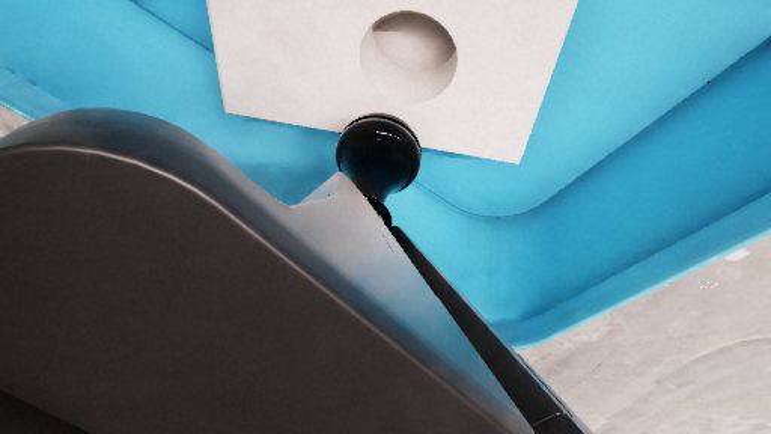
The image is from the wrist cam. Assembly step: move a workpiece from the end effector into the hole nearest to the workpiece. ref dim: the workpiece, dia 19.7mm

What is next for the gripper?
Shift the workpiece 13.8 mm closer to the camera. Then guide it straight in.

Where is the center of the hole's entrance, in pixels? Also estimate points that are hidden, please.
(407, 60)

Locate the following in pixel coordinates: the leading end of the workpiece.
(381, 146)

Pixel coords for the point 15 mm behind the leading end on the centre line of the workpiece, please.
(369, 187)

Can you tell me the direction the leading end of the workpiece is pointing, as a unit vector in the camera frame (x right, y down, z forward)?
[0.16, -0.67, 0.72]

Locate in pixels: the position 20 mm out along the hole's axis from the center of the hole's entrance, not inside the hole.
(395, 104)

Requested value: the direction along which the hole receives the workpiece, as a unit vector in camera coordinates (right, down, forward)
[0.17, -0.69, 0.70]

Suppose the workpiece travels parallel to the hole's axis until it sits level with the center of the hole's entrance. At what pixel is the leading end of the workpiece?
(392, 107)

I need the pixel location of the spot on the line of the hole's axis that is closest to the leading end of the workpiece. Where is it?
(397, 97)

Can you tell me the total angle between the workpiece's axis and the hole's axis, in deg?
2°
